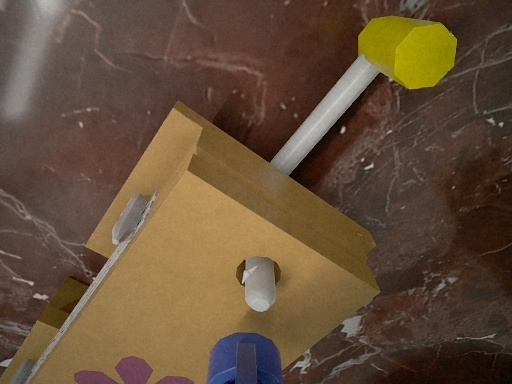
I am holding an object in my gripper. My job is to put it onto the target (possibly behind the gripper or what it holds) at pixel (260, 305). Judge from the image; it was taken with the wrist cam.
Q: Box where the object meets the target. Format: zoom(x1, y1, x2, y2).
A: zoom(170, 254, 300, 384)
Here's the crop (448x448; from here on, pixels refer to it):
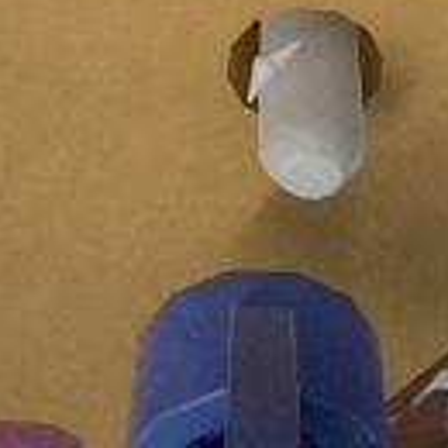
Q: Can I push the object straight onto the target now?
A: Not yet. Swing the object's tail end 5.2° further from the camera, pivoting on its leading end. Move the object 4.6 mm to the right and 18.0 mm nearer to the camera. Then slide it straight on.
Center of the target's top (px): (312, 177)
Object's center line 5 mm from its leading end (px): (258, 405)
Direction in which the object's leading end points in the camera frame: [-0.02, -0.41, 0.91]
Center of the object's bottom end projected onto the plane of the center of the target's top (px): (259, 319)
